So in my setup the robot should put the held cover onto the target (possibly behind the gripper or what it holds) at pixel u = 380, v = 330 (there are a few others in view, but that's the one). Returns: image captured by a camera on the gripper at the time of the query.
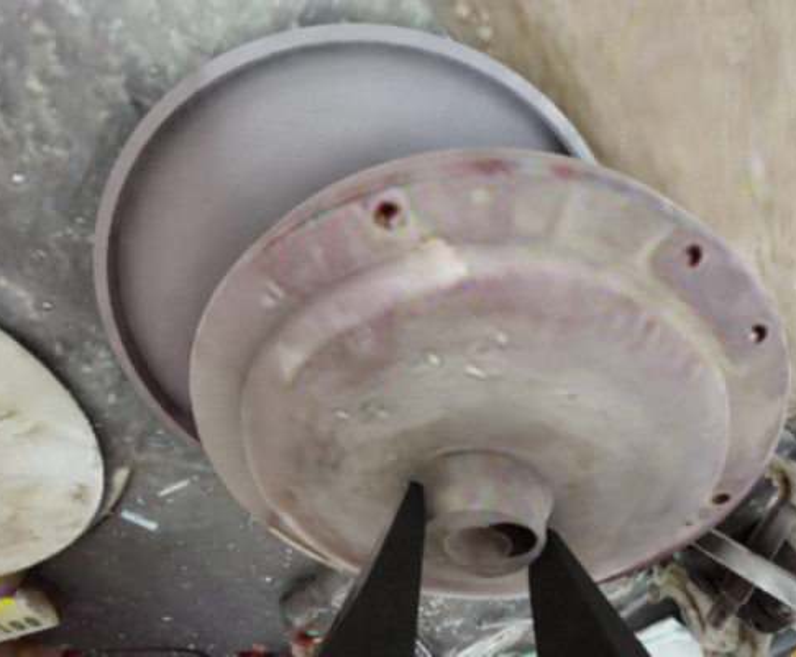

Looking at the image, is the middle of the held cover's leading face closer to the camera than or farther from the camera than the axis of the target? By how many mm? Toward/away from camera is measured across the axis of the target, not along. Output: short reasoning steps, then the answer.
Leading end at [474, 422], target at [380, 330]
Gap along the axis ≈ 25.0 mm
Pushed straight on, it lands at [463, 385]
Its miss has a component of 68.2 px farther from the camera
Scale that way ≈ 1.98 px/mm
Offset = 68.2 / 1.98 = 34.4 mm
Answer: 34.4 mm farther

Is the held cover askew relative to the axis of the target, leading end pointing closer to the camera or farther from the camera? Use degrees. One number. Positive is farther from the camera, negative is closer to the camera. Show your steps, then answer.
If it were straight, the held cover would be seen about 43° from end-on
It's seen about 45° from end-on
Its back end leans 45 - 43 = 2° farther from the camera, so its leading end points closer to the camera
Answer: -2

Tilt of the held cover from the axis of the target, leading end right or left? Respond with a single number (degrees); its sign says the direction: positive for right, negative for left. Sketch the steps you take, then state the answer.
Leading end at [474, 422]
50 mm back along its center line: [477, 546]
If it were straight, that would be at [508, 537]
The difference has a component of 30.9 px left
At about 3.41 px/mm, that's 30.9 / 3.41 = 9.1 mm
Its back end leans asin(9.1 / 50) = 10° that way, so its leading end points right
Answer: 10
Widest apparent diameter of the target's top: 532 px
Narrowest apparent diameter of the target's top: 477 px
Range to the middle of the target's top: 17.2 cm
